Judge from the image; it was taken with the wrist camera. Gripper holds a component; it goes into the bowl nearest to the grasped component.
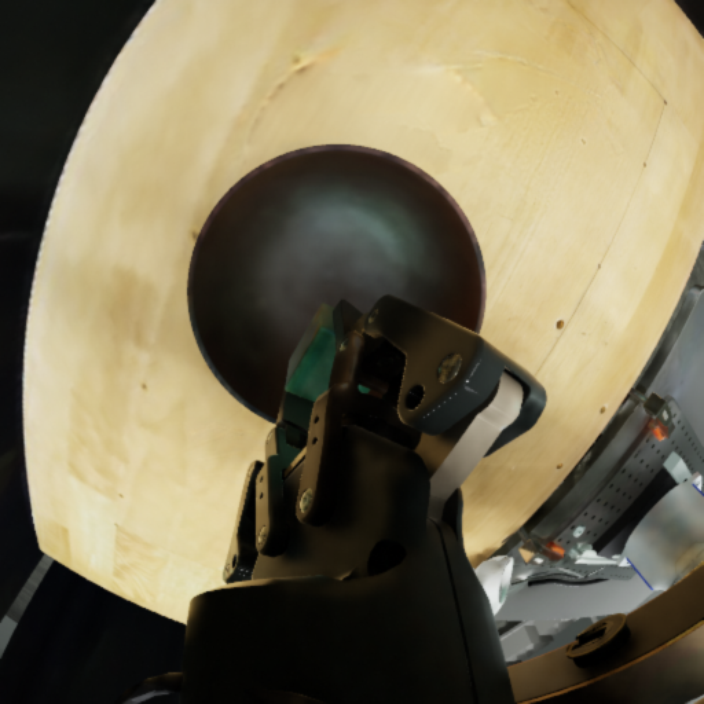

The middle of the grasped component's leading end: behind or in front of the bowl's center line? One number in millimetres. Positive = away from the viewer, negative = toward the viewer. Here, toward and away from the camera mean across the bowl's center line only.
+20.4
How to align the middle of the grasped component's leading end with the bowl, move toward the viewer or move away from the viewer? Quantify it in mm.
20.4 mm toward
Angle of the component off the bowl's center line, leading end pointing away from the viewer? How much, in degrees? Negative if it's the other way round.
-14
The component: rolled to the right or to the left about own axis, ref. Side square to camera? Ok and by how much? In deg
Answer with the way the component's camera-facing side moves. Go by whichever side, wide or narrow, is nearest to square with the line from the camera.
31° right
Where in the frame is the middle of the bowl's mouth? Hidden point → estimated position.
[338, 303]
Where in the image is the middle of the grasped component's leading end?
[336, 345]
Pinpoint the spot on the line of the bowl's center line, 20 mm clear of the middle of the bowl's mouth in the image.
[339, 312]
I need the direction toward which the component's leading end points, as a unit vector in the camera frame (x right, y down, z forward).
[-0.07, -0.56, 0.83]
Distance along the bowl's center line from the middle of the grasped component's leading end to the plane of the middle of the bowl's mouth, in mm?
Hard to tell when looking along the axis: about 0 to 18 mm. A look from the side would help.
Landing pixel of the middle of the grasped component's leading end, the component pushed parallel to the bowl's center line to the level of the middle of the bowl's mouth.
[336, 340]
